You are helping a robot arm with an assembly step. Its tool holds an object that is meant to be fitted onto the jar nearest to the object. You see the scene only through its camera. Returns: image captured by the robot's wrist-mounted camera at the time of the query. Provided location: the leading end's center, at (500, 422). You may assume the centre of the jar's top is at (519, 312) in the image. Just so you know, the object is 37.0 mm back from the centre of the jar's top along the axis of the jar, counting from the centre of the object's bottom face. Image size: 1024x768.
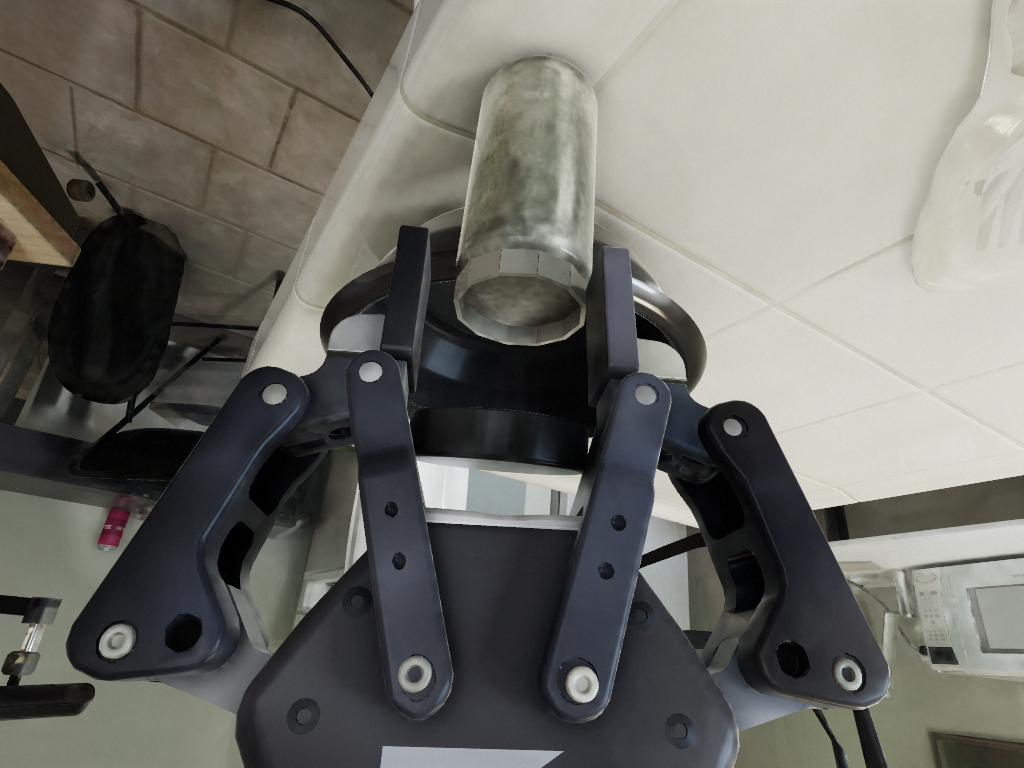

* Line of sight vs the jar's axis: 57°
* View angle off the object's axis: 82°
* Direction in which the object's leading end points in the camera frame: [0.09, -0.98, 0.20]
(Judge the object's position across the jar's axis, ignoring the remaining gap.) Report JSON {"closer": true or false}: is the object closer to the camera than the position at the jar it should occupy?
{"closer": true}
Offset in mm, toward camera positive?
6.2 mm
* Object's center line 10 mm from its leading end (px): (496, 462)
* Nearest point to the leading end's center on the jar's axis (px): (509, 432)
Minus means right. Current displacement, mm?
2.5 mm
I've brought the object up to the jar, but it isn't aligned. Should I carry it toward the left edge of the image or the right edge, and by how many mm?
The right edge, 2.5 mm
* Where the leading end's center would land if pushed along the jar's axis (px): (512, 299)
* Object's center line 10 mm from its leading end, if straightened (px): (496, 460)
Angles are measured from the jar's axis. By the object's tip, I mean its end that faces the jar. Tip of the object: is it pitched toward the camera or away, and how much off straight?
Toward, 14°
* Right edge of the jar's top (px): (586, 319)
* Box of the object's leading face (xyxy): [411, 406, 588, 435]
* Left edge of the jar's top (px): (453, 306)
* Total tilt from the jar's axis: 14°
